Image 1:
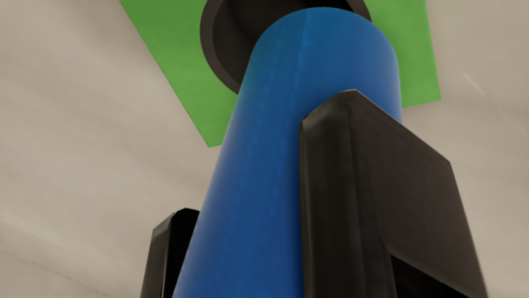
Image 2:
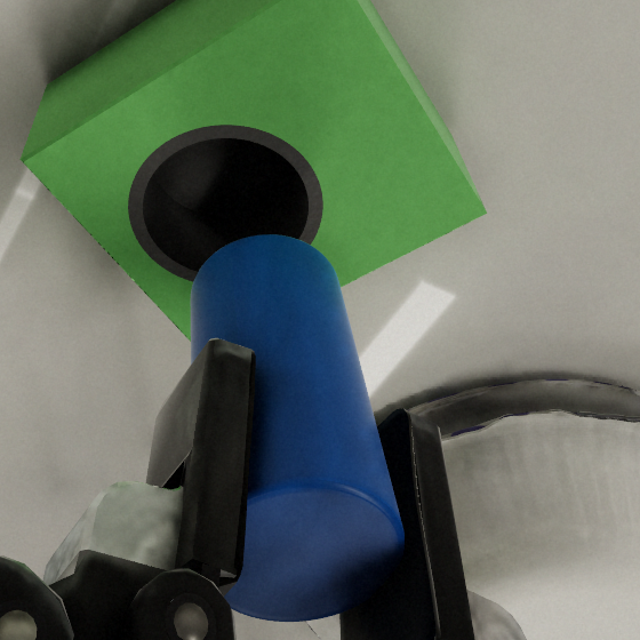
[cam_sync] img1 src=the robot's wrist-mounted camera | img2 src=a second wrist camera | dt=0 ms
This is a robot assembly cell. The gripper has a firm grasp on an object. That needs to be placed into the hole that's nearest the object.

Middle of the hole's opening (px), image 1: x=285, y=42
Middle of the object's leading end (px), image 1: x=322, y=73
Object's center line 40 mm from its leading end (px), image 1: x=303, y=230
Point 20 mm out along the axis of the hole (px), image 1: x=278, y=95
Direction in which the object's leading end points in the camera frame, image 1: [0.15, -0.67, 0.73]
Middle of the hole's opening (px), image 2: x=225, y=210
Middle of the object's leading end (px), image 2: x=265, y=295
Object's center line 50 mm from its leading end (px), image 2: x=291, y=495
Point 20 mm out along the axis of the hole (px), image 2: x=226, y=268
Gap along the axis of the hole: 19.3 mm
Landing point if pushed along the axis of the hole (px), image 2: x=260, y=237
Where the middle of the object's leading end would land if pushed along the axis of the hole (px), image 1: x=324, y=23
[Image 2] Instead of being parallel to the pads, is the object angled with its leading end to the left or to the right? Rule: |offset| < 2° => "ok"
ok
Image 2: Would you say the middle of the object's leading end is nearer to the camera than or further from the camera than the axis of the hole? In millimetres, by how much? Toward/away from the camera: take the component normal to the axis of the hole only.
Further, 7.5 mm
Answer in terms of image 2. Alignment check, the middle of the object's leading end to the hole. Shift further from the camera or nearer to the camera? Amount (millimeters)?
Nearer, 7.5 mm
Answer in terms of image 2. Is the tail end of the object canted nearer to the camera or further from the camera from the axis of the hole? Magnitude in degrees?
Nearer, 3°
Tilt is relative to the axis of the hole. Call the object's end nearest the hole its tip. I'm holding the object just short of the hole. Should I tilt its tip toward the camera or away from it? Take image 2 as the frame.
Toward the camera.
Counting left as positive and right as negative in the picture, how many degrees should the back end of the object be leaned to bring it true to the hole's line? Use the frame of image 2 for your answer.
2°
